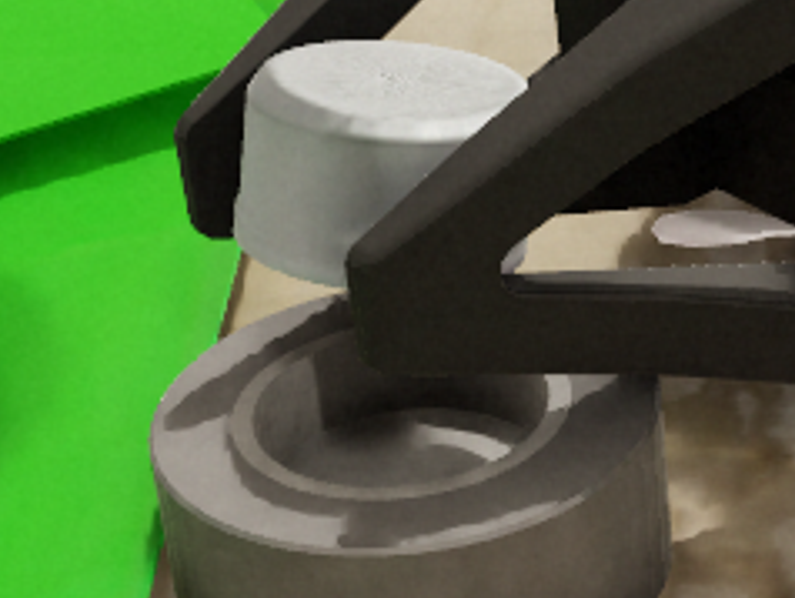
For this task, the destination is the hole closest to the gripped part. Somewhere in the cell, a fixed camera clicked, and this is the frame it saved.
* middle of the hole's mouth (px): (398, 405)
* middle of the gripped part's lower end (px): (378, 238)
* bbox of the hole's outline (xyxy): [252, 329, 549, 487]
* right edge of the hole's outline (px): (548, 386)
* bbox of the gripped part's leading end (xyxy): [233, 188, 525, 294]
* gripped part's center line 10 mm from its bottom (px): (386, 152)
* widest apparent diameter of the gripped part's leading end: 293 px
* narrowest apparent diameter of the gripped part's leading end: 103 px
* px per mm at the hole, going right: 9.2
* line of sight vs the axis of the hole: 58°
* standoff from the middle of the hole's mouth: 18.5 mm
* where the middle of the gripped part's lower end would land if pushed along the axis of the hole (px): (397, 382)
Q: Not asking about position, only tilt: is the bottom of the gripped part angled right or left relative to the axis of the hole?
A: left
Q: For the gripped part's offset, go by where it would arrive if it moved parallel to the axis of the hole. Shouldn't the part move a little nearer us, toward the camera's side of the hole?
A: Yes
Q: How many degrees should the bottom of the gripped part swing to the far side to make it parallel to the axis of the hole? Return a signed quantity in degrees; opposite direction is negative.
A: +7
